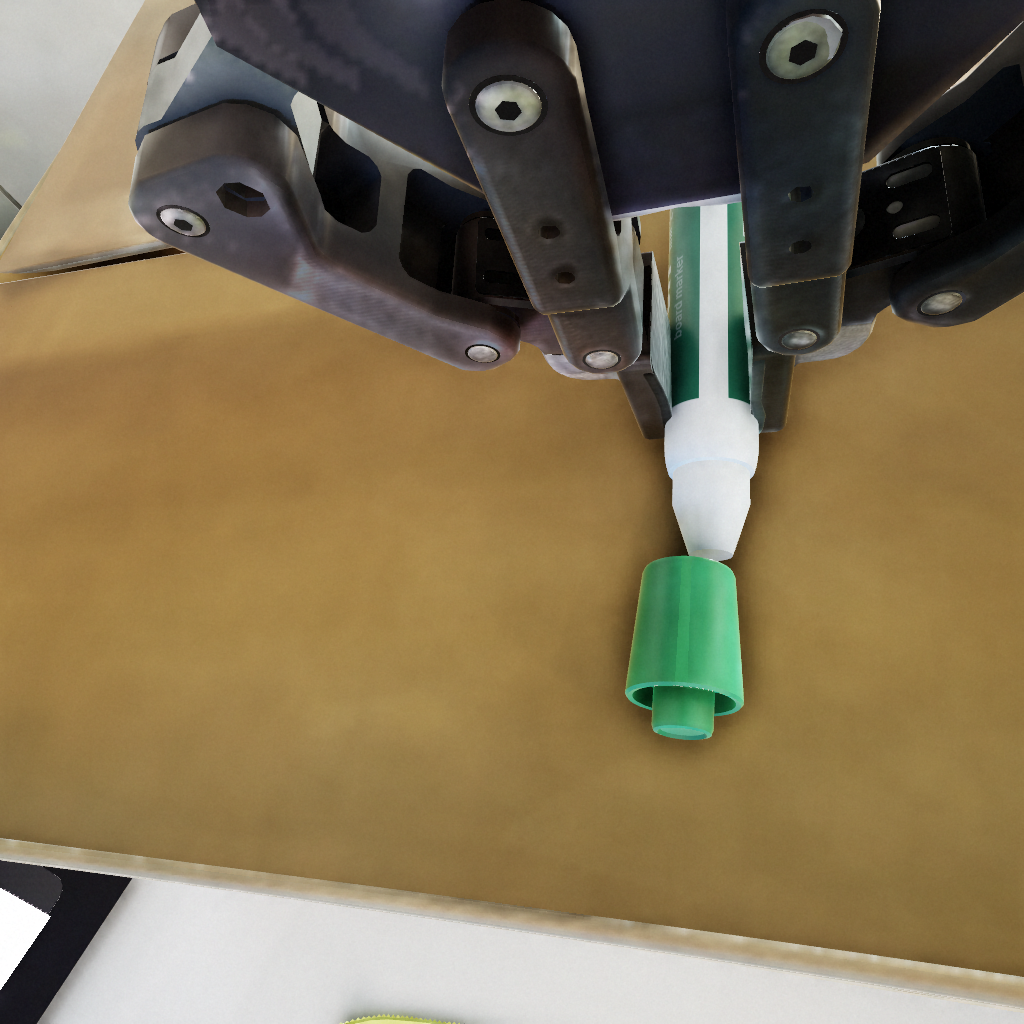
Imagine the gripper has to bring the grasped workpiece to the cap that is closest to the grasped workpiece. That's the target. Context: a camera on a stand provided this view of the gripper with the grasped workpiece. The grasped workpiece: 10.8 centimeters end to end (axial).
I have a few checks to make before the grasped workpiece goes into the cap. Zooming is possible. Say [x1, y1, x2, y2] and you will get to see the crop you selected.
[500, 310, 900, 710]
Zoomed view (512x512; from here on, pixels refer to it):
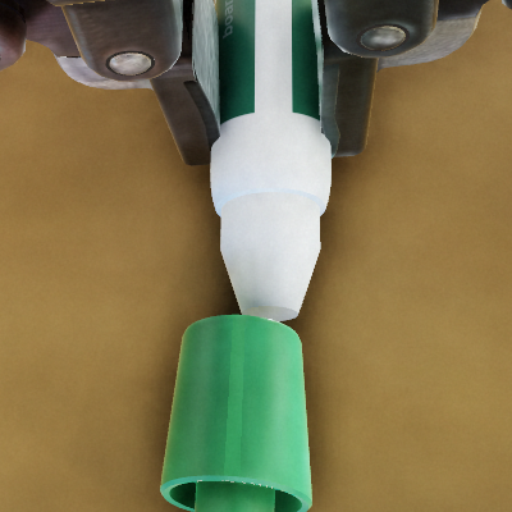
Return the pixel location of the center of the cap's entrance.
(241, 338)
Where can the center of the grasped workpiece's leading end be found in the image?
(269, 314)
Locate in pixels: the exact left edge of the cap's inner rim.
(188, 336)
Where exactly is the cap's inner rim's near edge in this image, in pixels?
(241, 316)
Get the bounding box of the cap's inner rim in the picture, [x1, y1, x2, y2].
[188, 316, 295, 359]
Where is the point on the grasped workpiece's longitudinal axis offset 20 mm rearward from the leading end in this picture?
(270, 188)
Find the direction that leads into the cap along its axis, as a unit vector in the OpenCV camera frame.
[-0.14, 0.88, -0.46]
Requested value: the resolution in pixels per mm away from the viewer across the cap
2.9
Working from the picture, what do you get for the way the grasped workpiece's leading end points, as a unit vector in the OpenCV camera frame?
[-0.09, 0.94, -0.32]
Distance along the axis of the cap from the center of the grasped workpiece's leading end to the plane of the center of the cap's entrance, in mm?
6.3 mm
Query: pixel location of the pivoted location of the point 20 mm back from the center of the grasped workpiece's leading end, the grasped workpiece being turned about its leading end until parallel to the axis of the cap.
(272, 197)
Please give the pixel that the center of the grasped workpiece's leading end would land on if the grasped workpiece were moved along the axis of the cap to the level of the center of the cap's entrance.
(268, 353)
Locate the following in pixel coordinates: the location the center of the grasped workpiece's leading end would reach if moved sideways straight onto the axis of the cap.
(242, 298)
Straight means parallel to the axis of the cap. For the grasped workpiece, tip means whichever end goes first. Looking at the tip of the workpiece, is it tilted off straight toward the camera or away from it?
Away
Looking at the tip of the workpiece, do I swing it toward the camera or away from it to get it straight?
Toward
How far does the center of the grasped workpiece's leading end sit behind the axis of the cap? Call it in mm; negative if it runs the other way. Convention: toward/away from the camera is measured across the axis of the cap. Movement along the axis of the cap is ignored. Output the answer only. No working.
4.7
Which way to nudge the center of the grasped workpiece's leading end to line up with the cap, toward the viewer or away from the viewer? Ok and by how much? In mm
Toward, 4.7 mm
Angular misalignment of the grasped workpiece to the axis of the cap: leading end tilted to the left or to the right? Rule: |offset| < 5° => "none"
none
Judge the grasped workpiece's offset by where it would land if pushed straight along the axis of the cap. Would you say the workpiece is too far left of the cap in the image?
No
